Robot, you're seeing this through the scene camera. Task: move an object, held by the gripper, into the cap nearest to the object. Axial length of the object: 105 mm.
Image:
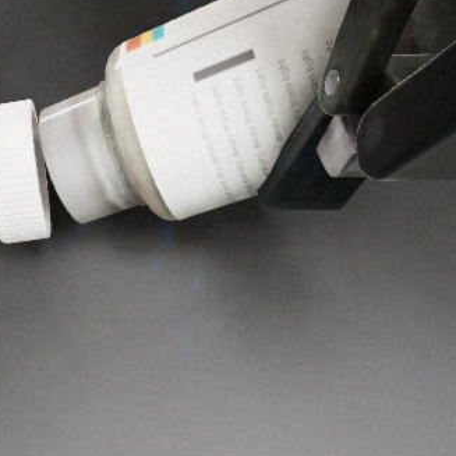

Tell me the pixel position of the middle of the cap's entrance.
(41, 169)
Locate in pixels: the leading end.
(65, 166)
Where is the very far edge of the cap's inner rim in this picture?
(44, 169)
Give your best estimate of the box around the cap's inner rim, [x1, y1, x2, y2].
[31, 108, 49, 228]
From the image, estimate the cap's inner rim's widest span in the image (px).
121 px
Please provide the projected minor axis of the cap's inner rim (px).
8 px
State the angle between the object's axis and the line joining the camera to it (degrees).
73.8°
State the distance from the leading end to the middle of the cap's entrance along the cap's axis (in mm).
7.3 mm
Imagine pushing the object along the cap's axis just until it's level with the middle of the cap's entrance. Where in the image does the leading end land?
(41, 170)
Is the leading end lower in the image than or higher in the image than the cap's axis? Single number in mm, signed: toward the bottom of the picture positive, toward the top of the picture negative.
0.2
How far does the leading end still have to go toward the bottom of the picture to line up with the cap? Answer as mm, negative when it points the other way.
-0.2
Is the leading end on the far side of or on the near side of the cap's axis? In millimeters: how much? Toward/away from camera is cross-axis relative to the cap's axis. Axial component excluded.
Unclear from this view: probably between 14.0 mm to the near side and 12.0 mm to the far side. I'd look again from closer, or from another side.
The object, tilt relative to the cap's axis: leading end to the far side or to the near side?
far side
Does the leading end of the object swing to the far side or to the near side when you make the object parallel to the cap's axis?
near side
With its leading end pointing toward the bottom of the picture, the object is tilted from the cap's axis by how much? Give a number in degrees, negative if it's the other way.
11.9
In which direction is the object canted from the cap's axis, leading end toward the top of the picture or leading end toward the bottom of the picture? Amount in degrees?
down, 11.9°
